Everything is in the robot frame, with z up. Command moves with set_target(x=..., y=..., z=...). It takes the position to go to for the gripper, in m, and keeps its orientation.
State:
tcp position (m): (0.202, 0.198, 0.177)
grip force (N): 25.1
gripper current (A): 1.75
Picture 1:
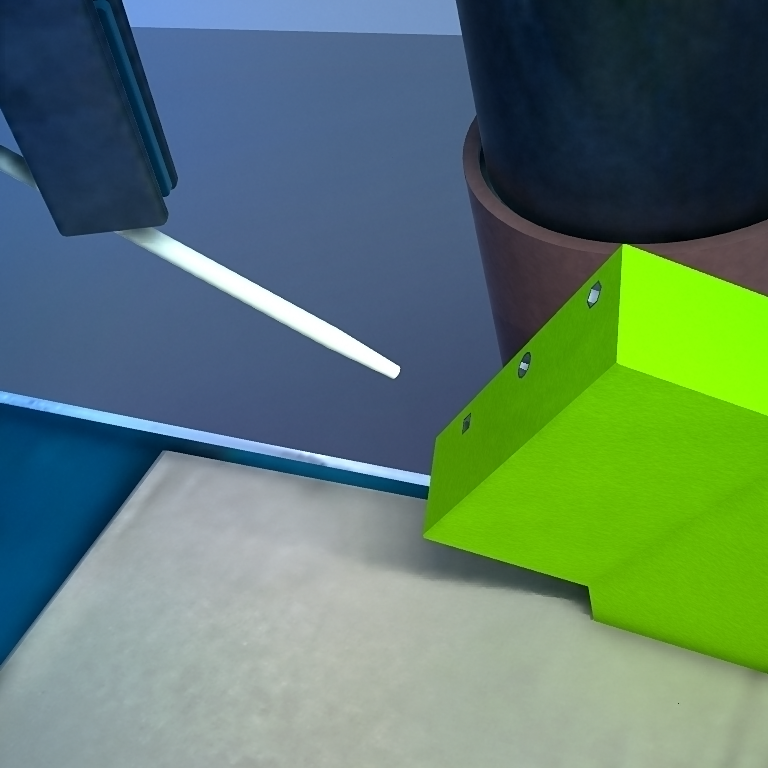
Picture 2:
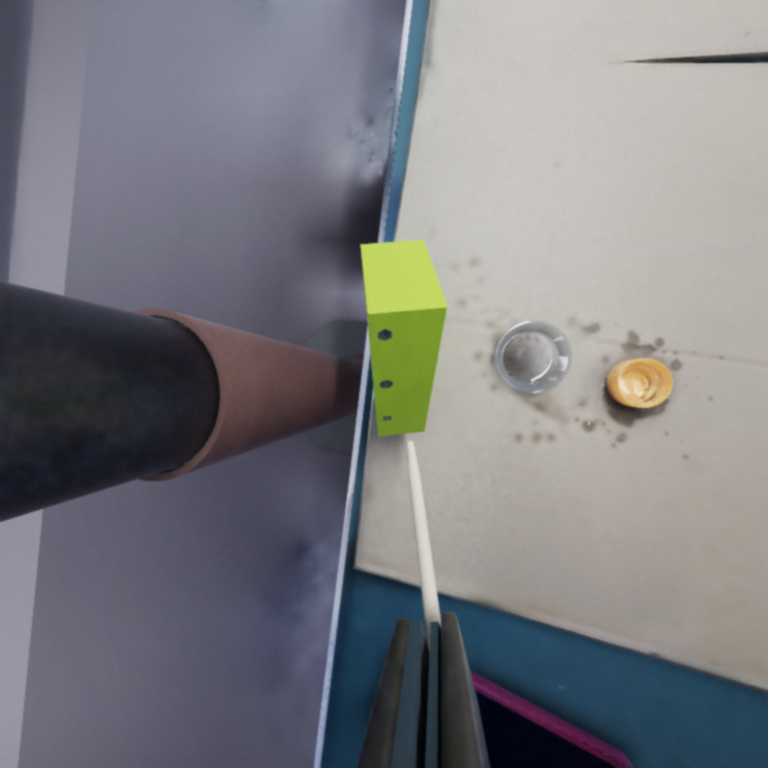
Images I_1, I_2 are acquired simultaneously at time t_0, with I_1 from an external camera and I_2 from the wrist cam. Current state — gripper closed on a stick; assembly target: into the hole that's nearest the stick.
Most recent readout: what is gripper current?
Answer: 1.75 A

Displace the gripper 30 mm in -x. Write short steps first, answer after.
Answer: Now at (0.202, 0.198, 0.177)
Move by (-0.030, 0.000, 0.000)
x: 0.202 - 0.030 = 0.172
y: 0.198 + 0.000 = 0.198
z: 0.177 + 0.000 = 0.177
Final answer: set_target(x=0.172, y=0.198, z=0.177)
